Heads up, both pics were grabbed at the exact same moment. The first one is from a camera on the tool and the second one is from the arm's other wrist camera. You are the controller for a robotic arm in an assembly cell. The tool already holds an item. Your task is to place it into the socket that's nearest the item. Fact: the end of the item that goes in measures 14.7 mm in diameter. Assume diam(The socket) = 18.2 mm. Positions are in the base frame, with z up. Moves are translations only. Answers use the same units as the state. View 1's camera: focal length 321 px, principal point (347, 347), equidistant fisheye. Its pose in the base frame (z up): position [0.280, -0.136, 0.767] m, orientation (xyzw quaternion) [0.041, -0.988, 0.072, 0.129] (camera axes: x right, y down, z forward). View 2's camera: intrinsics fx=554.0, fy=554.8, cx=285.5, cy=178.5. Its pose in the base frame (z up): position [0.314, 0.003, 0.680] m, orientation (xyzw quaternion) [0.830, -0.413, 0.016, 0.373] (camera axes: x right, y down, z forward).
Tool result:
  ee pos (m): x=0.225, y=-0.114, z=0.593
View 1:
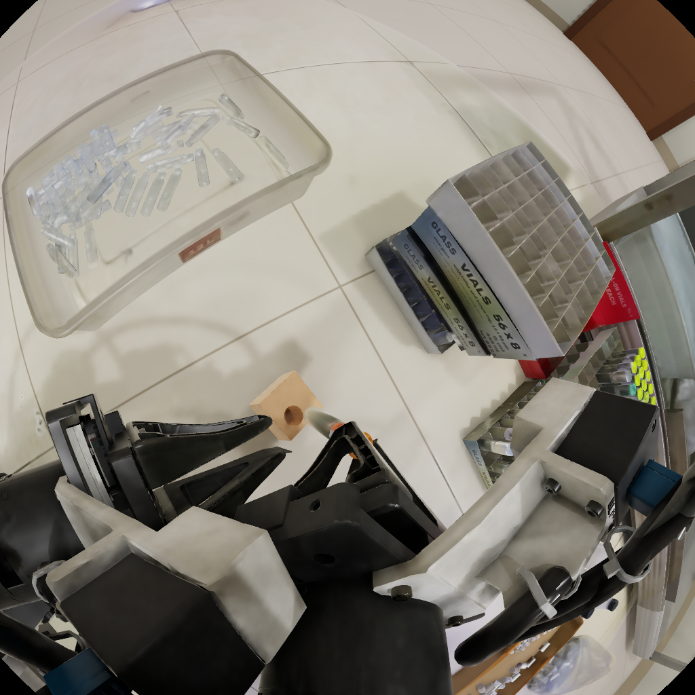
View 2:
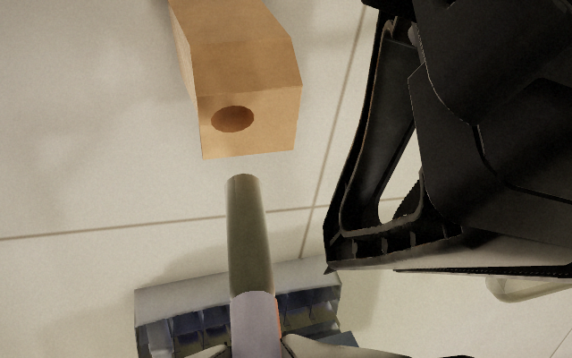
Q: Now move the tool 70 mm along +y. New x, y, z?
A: x=0.225, y=-0.044, z=0.593
